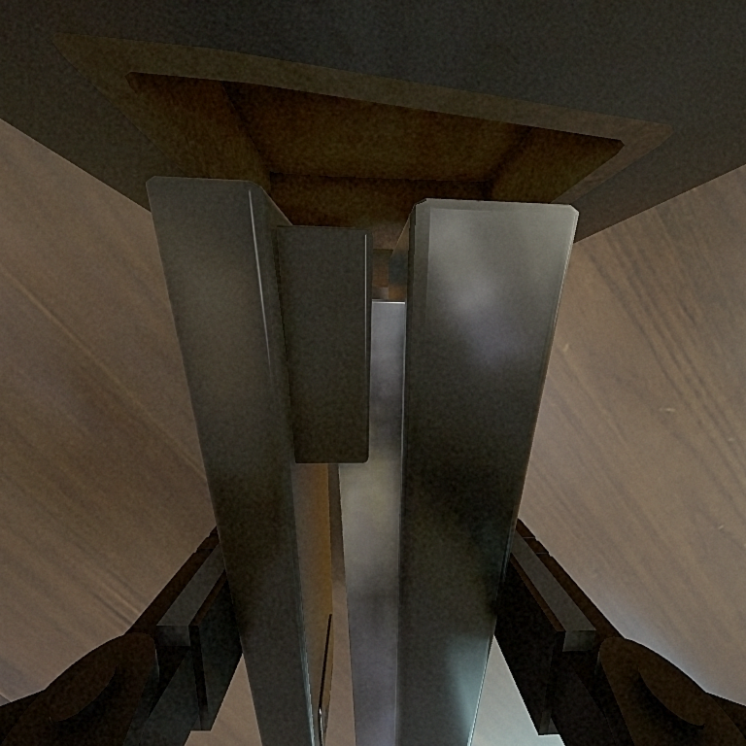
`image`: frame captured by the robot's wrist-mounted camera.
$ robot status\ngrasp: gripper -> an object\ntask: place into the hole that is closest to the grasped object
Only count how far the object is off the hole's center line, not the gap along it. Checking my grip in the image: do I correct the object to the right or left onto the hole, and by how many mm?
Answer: Right, 2.1 mm

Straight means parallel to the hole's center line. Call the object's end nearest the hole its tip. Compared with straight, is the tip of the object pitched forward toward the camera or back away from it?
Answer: The tip is pitched forward toward the camera.

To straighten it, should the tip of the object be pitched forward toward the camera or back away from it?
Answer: The tip should be pitched back away from the camera.
